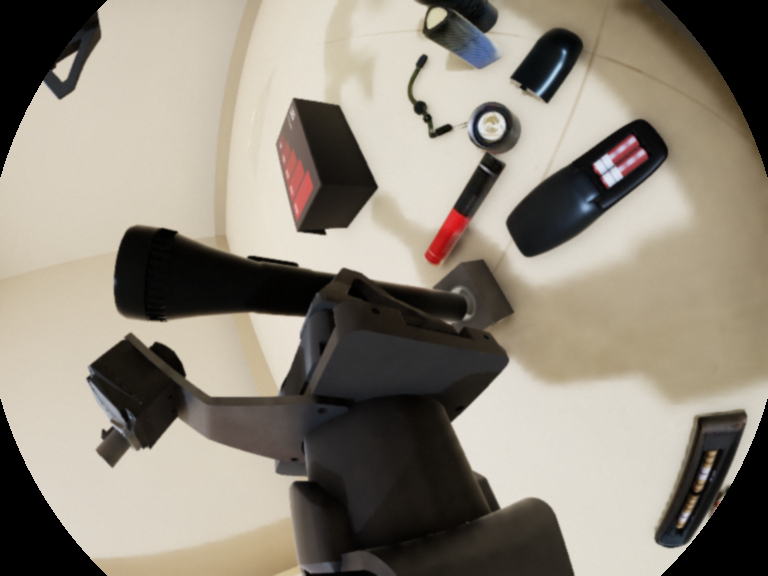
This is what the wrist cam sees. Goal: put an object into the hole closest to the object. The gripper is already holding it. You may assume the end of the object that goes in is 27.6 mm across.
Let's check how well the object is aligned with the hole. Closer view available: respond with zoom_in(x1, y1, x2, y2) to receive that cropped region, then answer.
zoom_in(380, 270, 500, 390)
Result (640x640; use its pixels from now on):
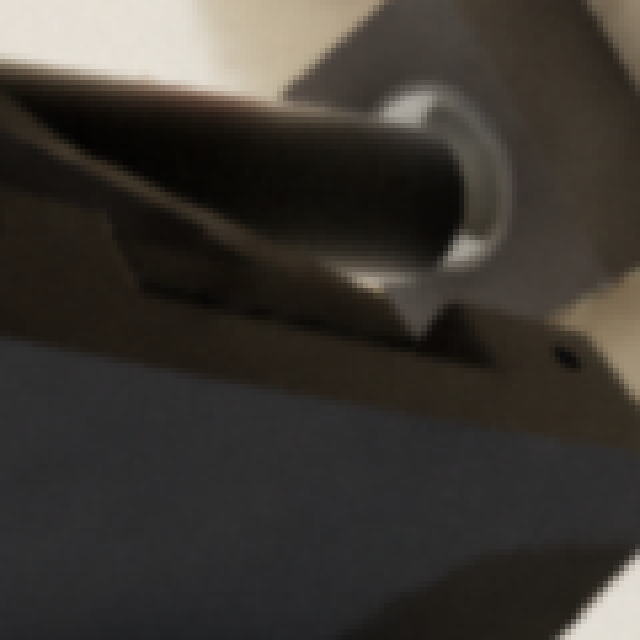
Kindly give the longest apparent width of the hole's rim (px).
172 px
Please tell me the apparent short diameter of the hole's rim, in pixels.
133 px
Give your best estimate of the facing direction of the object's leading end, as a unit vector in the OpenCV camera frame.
[0.78, 0.11, 0.62]
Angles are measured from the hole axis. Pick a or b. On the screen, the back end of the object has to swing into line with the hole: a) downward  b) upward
a
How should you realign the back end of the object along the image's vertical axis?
Tilt it down
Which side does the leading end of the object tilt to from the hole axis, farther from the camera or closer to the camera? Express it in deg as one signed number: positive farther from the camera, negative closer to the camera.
6
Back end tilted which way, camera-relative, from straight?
Toward the camera.
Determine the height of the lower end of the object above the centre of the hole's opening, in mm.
3.9 mm
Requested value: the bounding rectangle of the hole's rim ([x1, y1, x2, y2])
[365, 93, 502, 262]
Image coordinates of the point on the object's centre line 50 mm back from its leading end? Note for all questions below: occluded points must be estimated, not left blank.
(200, 183)
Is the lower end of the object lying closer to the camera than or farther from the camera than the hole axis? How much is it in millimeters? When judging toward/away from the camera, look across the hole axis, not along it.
farther, 5.0 mm
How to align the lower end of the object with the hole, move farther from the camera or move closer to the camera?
closer
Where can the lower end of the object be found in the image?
(401, 202)
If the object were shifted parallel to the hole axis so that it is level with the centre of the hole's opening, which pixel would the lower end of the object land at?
(414, 197)
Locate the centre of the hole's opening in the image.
(432, 178)
